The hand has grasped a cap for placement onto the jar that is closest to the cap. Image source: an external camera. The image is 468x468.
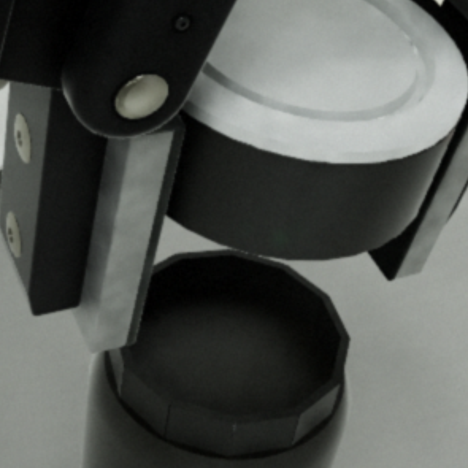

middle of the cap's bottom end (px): (270, 143)
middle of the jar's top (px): (233, 328)
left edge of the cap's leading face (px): (112, 101)
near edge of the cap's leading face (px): (245, 254)
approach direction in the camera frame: [-0.18, 0.79, 0.59]
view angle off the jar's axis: 45 degrees
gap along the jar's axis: 34.0 mm
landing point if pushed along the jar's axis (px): (231, 329)

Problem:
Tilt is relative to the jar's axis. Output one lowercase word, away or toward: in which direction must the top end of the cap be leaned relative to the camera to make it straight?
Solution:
away

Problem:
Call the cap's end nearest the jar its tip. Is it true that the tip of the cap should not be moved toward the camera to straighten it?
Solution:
No

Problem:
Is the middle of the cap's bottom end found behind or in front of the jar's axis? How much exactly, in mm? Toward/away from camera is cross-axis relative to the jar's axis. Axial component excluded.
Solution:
in front, 0.4 mm

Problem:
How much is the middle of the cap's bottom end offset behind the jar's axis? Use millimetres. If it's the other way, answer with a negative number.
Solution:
-0.4

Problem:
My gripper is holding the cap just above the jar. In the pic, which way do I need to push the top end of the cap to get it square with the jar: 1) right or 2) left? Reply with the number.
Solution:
2

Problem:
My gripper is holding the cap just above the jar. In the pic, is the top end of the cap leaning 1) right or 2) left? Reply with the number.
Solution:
1
